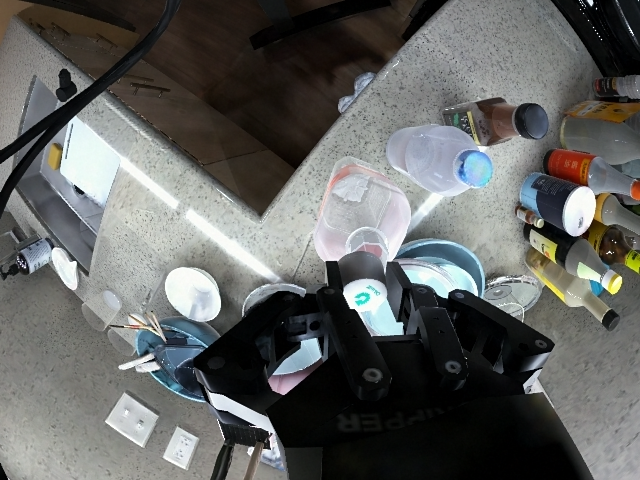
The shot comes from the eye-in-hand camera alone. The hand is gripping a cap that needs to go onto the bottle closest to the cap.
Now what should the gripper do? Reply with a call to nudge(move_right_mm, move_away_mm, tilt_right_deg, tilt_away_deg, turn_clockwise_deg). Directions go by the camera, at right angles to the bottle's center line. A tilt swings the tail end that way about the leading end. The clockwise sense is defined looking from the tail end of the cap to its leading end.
nudge(8.3, -2.4, -1, -15, 0)

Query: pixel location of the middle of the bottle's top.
(369, 260)

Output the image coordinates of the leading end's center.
(358, 270)

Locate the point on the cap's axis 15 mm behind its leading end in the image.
(361, 286)

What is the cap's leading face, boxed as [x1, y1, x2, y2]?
[333, 250, 382, 287]

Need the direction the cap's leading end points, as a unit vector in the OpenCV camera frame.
[0.00, -0.59, 0.81]

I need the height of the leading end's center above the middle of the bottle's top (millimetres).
6.6

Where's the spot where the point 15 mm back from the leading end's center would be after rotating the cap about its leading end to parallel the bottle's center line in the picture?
(359, 281)

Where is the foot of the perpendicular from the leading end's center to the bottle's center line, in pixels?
(370, 265)

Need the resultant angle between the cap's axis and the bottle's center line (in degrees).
15
